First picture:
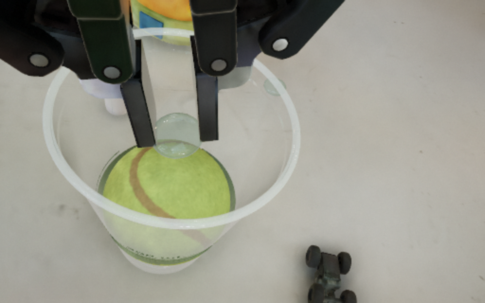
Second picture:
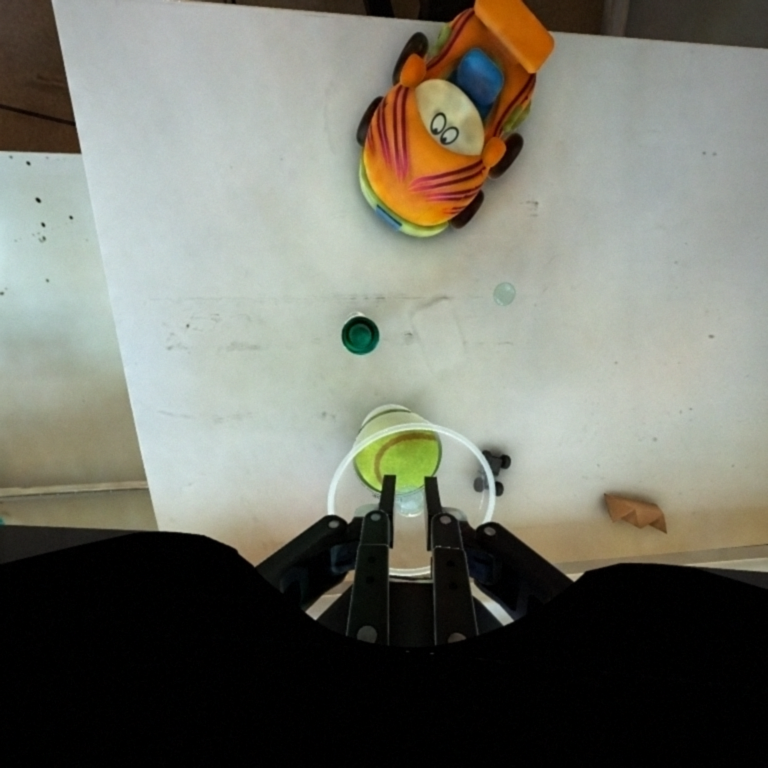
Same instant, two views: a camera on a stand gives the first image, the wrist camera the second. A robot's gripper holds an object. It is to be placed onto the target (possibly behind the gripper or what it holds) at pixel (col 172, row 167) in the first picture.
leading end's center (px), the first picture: [177, 139]
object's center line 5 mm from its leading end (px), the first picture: [176, 132]
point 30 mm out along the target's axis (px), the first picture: [178, 127]
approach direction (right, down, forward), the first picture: [-0.22, 0.57, 0.79]
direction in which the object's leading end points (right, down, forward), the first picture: [-0.05, 0.54, 0.84]
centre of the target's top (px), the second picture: [402, 470]
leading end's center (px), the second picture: [409, 498]
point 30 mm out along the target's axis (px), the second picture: [410, 496]
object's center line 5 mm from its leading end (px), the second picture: [409, 503]
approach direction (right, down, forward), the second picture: [-0.10, -0.24, 0.97]
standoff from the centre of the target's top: 26.5 mm
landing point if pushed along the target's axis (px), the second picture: [402, 475]
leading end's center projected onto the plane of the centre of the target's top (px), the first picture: [172, 174]

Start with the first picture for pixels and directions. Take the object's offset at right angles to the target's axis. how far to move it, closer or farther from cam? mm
farther, 3.5 mm
